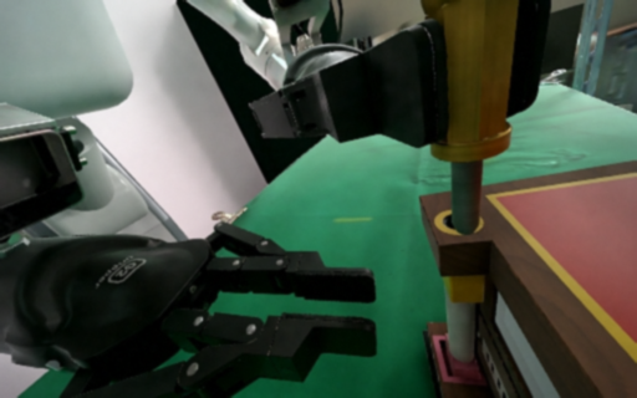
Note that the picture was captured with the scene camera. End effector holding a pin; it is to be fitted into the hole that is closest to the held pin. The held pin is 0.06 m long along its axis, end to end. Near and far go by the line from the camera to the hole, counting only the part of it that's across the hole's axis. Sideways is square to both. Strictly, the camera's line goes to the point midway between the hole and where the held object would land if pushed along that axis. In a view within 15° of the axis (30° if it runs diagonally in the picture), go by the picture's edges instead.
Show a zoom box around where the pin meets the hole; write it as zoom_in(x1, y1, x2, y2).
zoom_in(320, 110, 550, 340)
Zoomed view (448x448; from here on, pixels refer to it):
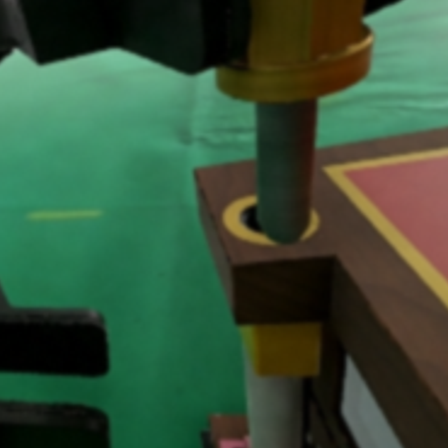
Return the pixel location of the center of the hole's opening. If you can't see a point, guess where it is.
(268, 217)
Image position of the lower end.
(283, 235)
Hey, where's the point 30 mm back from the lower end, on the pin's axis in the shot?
(287, 22)
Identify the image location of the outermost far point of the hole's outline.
(268, 204)
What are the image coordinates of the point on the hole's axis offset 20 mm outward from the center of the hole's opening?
(265, 107)
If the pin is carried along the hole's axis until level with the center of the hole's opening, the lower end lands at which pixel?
(283, 260)
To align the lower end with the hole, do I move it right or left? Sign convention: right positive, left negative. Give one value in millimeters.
-1.8
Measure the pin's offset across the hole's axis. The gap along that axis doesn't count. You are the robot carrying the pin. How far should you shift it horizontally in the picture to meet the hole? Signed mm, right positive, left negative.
-1.8 mm
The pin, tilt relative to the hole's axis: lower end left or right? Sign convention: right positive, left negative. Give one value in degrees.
-1
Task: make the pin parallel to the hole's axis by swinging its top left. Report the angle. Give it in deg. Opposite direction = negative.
1
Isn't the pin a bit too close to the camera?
Yes
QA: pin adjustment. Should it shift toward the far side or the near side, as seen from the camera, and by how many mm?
Far side, 9.7 mm
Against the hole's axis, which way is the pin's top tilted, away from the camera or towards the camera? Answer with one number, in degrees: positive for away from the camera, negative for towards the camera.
-1
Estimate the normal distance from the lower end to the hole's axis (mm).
9.9 mm
